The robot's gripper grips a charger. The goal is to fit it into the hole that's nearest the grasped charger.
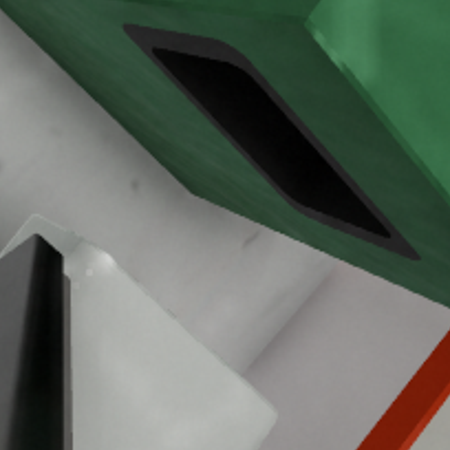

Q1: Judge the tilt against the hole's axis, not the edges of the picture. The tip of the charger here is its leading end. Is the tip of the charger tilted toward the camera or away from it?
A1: away
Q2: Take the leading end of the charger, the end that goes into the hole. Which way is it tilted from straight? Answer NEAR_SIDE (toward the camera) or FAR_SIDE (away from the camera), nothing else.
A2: FAR_SIDE
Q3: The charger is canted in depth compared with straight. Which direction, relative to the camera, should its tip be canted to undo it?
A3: Toward the camera
